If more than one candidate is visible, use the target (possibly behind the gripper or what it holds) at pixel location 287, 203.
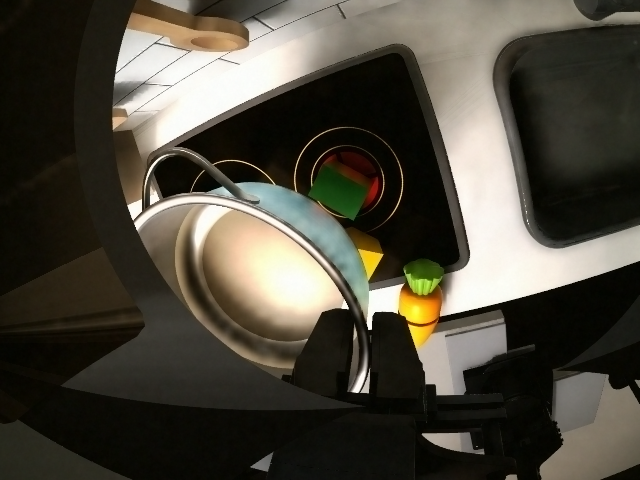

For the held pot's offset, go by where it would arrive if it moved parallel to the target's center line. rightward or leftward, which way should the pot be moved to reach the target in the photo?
leftward
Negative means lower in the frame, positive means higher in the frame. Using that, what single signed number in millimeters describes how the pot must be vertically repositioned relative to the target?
+10.6 mm
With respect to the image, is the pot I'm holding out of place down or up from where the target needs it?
down
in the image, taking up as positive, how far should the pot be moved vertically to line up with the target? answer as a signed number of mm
+10.6 mm
